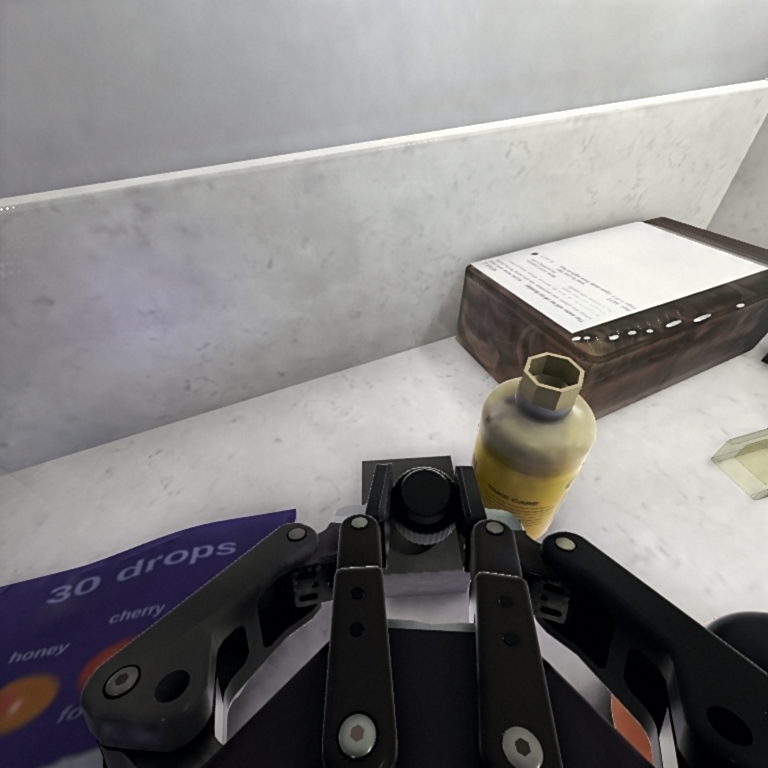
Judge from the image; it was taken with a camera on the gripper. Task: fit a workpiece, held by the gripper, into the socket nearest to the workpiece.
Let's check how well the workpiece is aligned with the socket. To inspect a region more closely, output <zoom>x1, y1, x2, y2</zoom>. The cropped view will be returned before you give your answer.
<zoom>330, 460, 490, 620</zoom>
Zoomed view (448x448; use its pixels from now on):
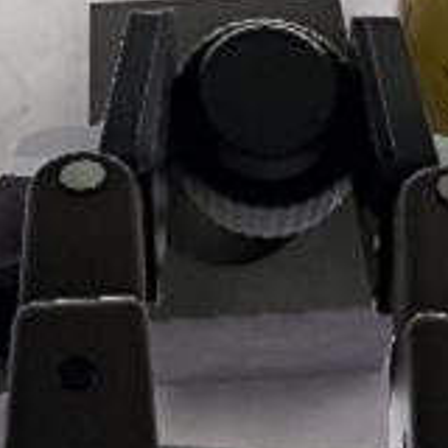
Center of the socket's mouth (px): [223, 177]
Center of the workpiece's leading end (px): [264, 141]
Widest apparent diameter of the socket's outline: 177 px
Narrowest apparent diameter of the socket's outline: 166 px
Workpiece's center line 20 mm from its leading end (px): [266, 89]
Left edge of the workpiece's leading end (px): [171, 137]
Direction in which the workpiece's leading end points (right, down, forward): [0.07, 0.61, 0.79]
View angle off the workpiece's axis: 19.3 degrees
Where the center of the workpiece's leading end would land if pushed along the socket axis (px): [260, 219]
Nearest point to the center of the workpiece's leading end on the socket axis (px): [223, 97]
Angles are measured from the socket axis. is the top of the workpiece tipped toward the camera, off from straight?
yes
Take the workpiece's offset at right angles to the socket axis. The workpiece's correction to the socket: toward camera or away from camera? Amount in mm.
Away from camera, 6.9 mm.
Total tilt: 8.5 degrees
